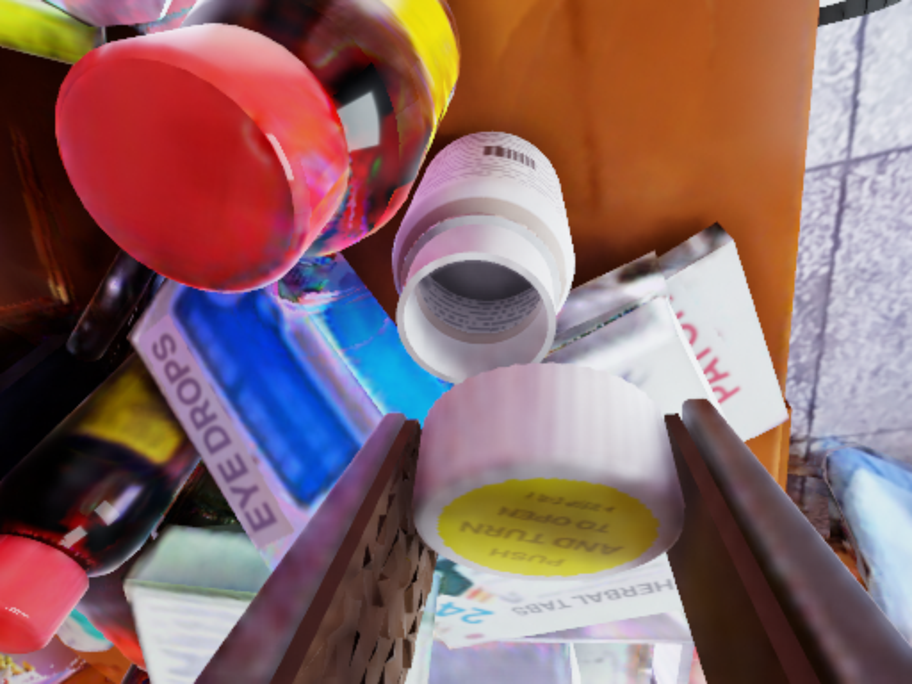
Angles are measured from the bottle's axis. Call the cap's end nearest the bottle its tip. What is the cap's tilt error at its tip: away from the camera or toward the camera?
The tip is off by 11° toward the camera.

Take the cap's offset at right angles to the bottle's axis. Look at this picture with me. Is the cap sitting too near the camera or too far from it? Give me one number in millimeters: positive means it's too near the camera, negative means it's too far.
-5.2 mm

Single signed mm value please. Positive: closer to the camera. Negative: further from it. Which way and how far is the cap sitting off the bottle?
-5.2

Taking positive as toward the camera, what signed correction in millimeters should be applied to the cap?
+5.2 mm

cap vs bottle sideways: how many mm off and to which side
11.9 mm, right

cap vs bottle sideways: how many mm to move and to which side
11.9 mm, left
